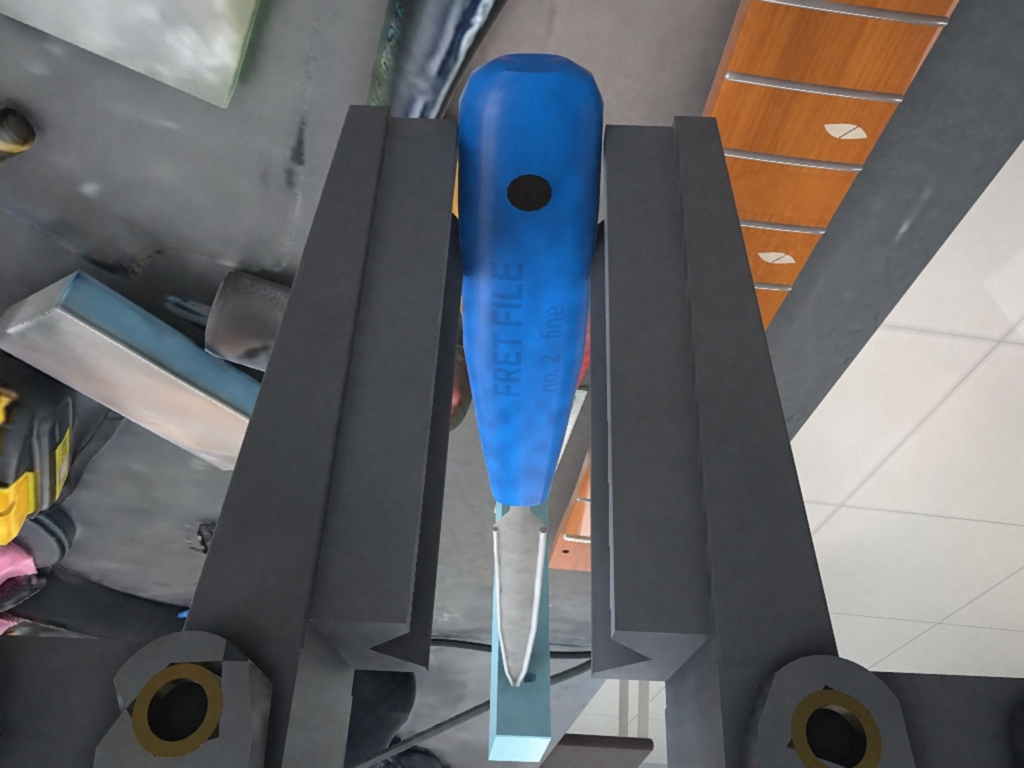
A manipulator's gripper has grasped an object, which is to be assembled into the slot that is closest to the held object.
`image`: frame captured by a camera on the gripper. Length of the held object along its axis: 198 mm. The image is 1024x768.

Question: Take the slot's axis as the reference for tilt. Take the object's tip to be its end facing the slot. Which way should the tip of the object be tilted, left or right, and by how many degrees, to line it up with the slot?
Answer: Left, 5 degrees
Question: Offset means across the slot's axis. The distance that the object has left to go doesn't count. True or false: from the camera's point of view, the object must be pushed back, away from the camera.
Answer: True
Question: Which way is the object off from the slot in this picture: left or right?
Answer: left
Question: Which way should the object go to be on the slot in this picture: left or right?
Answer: right
